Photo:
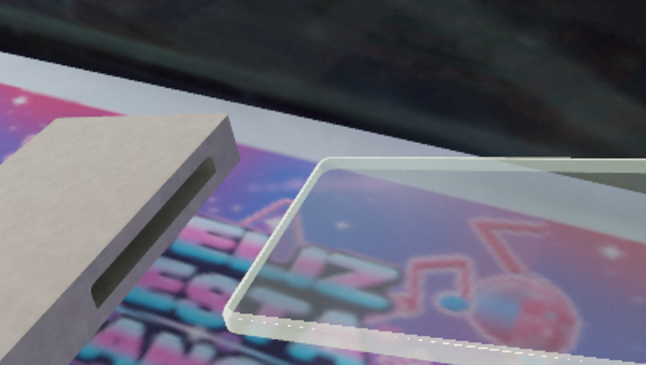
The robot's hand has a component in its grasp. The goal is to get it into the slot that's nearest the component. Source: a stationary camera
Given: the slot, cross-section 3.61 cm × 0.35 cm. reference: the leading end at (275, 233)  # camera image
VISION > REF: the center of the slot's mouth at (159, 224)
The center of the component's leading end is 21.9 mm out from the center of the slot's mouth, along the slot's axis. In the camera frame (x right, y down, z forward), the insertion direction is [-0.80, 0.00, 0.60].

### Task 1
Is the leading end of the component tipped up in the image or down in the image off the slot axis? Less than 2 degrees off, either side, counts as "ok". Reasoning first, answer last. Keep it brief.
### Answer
Leading end at (275, 233)
30 mm back along its center line: (525, 249)
If it were straight, that would be at (524, 249)
The difference has a component of 0.3 px down in the image
At about 9.23 px/mm, that's 0.3 / 9.23 = 0.0 mm
Its back end leans asin(0.0 / 30) = 0° that way
=> ok
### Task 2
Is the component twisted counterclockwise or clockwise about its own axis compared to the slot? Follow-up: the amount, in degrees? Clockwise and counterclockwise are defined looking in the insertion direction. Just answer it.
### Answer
Counterclockwise, 2 degrees
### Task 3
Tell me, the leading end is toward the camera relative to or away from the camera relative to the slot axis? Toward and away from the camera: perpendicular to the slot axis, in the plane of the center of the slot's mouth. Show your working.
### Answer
Leading end at (275, 233), slot at (159, 224)
Gap along the axis ≈ 21.9 mm
Pushed straight in, it lands at (139, 225)
Its miss has a component of 20.0 px toward the camera
Scale that way ≈ 3.93 px/mm
Offset = 20.0 / 3.93 = 5.1 mm
=> Toward
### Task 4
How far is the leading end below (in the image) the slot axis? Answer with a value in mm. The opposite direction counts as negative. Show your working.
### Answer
Leading end at (275, 233), slot at (159, 224)
Gap along the axis ≈ 21.9 mm
Pushed straight in, it lands at (139, 225)
Its miss has a component of 2.3 px down in the image
Scale that way ≈ 6.84 px/mm
Offset = 2.3 / 6.84 = 0.3 mm
=> 0.3
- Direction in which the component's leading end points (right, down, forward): [-0.81, -0.01, 0.59]
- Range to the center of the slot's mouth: 13.0 cm
